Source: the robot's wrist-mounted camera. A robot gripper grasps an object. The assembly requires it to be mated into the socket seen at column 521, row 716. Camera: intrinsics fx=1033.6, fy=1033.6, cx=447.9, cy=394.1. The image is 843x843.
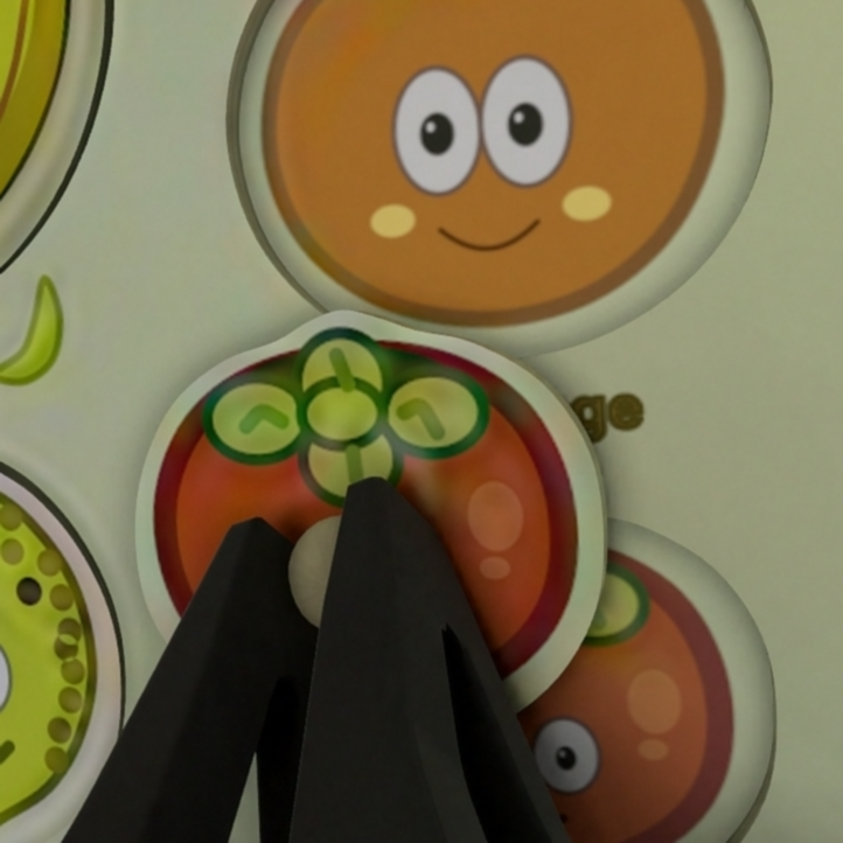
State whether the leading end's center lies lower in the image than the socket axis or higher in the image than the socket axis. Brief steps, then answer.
Leading end at (365, 527), socket at (521, 716)
Gap along the axis ≈ 2.3 mm
Pushed straight in, it lands at (371, 523)
Its miss has a component of 183.7 px up in the image
Scale that way ≈ 8.78 px/mm
Offset = 183.7 / 8.78 = 20.9 mm
So: Higher
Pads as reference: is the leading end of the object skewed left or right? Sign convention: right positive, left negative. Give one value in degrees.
0
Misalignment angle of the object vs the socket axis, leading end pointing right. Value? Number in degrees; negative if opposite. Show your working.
Leading end at (365, 527)
10 mm back along its center line: (333, 546)
If it were straight, that would be at (336, 545)
The difference has a component of 3.6 px left
At about 9.38 px/mm, that's 3.6 / 9.38 = 0.4 mm
Its back end leans asin(0.4 / 10) = 2° that way, so its leading end points right
So: 2
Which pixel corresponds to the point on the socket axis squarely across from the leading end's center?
(518, 724)
